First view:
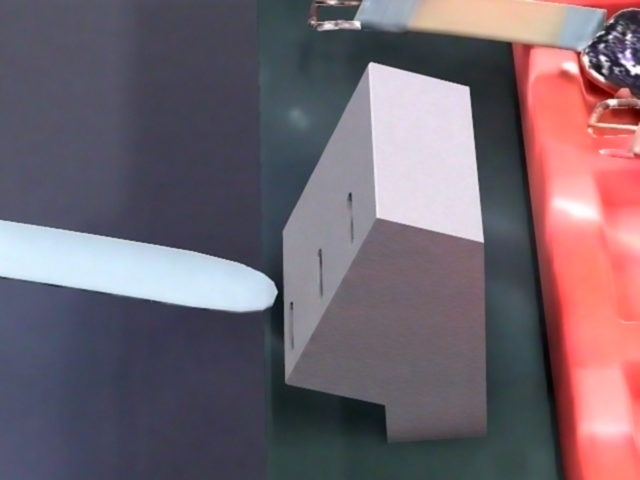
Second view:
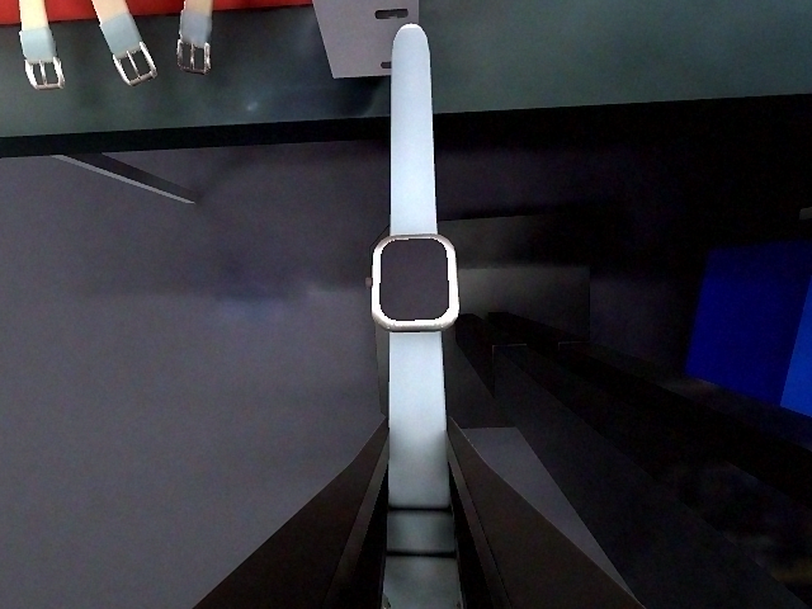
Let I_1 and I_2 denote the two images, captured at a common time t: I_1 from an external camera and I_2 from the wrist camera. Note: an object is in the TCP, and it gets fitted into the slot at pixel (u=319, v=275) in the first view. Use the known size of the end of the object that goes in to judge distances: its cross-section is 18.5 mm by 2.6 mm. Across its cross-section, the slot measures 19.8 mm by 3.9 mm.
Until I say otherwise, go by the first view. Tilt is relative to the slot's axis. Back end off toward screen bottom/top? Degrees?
Toward screen bottom, 3°
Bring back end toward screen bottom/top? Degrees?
Toward screen top, 3°
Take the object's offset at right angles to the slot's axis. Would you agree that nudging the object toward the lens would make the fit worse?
Yes
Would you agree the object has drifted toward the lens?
Yes
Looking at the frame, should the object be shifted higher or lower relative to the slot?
Higher
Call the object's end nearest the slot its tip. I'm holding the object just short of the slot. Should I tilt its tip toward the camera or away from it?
Away from the camera.
